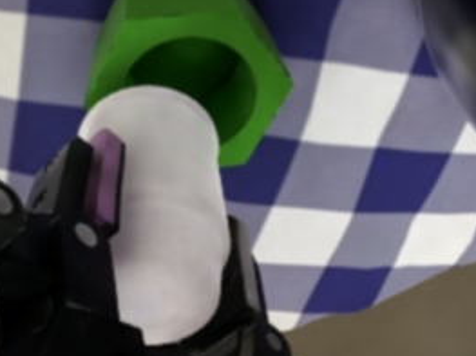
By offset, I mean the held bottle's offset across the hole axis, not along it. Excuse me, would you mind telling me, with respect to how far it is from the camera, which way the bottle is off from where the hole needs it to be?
Too far from the camera
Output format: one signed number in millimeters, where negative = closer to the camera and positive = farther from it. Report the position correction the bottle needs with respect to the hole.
-8.5
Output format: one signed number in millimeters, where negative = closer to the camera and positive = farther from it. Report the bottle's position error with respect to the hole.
8.5
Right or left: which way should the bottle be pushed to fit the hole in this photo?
It should be pushed to the right.
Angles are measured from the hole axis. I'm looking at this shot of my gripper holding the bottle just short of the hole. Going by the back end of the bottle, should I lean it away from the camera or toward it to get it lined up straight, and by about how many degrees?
Away from the camera, 4°
